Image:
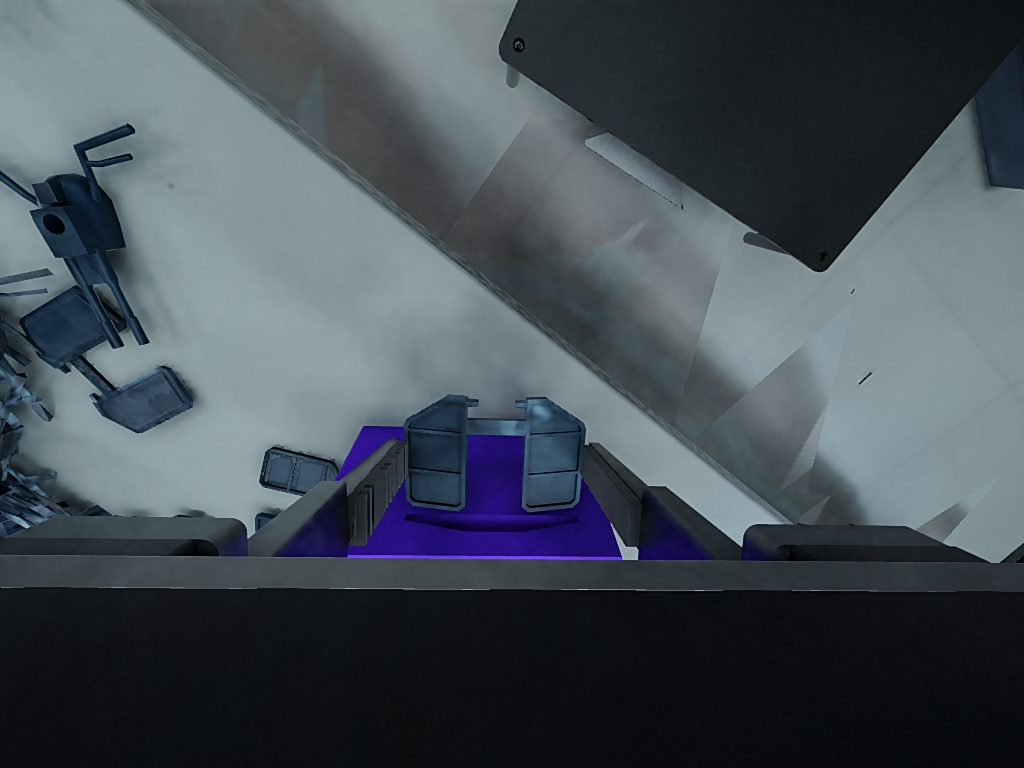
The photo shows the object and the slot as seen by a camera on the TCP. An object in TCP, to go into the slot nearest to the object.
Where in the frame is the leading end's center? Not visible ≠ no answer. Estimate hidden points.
(493, 507)
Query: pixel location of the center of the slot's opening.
(493, 523)
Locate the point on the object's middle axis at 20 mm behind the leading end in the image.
(494, 458)
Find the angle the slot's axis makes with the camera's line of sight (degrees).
45.8 degrees
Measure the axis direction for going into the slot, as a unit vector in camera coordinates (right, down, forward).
[-0.05, 0.90, 0.44]
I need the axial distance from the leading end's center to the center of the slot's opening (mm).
5.3 mm
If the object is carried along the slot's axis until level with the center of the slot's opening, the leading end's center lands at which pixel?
(492, 518)
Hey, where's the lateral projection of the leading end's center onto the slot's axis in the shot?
(493, 512)
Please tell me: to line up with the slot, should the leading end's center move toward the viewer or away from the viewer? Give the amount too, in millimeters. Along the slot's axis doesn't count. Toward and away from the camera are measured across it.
toward, 2.5 mm
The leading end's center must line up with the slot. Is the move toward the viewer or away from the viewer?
toward
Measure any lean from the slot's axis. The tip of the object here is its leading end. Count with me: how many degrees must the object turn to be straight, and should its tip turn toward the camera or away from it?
10.0 degrees, away from the camera.
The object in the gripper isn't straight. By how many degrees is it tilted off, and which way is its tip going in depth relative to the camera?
10.0°, tip toward the camera
